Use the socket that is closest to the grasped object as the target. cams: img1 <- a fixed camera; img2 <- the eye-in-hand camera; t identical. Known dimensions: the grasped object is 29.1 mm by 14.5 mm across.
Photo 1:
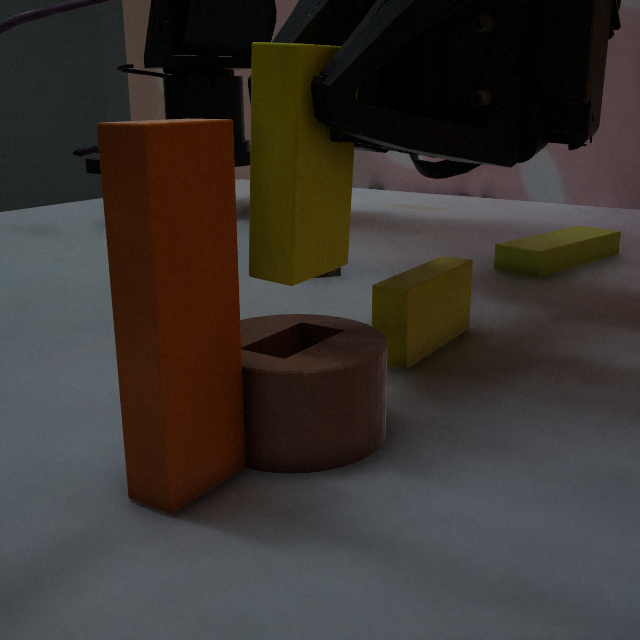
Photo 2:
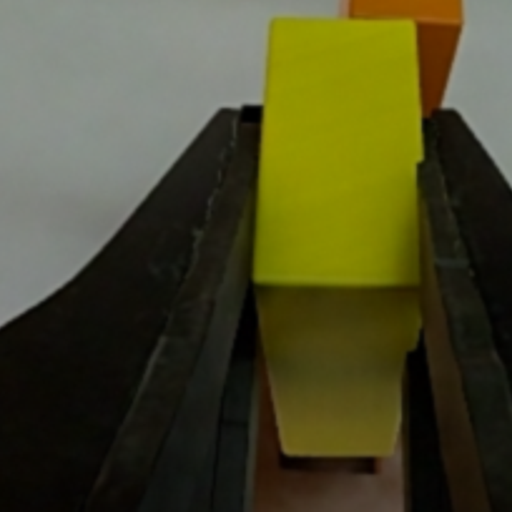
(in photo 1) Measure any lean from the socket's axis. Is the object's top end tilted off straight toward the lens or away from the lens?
Toward the lens, 2.7 degrees.

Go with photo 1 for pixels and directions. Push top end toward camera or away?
away

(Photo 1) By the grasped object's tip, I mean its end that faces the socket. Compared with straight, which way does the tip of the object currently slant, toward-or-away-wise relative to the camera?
Away from the camera

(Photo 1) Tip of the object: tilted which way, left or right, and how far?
2.6° to the left

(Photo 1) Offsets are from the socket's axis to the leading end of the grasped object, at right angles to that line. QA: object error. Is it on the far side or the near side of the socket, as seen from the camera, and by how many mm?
Far side, 2 mm

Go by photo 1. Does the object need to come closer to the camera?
Yes.

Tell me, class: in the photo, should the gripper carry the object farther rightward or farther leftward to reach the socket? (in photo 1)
It should carry it farther leftward.

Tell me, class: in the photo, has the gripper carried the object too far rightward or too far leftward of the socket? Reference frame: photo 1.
It has carried it too far rightward.

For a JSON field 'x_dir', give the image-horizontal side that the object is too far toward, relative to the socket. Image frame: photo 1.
right
